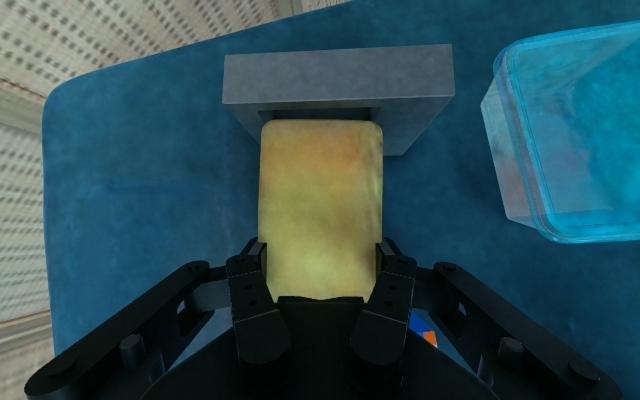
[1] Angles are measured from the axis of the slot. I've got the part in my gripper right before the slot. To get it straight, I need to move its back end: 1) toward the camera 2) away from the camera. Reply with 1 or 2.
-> 1
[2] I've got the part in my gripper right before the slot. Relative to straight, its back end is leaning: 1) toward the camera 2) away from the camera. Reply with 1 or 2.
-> 2
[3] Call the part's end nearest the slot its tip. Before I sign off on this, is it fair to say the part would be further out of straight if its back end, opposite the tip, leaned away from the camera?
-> Yes
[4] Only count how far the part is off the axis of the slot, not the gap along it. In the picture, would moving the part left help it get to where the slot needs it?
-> Yes
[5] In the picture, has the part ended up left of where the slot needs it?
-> No
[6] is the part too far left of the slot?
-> no
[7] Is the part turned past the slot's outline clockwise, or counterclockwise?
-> clockwise
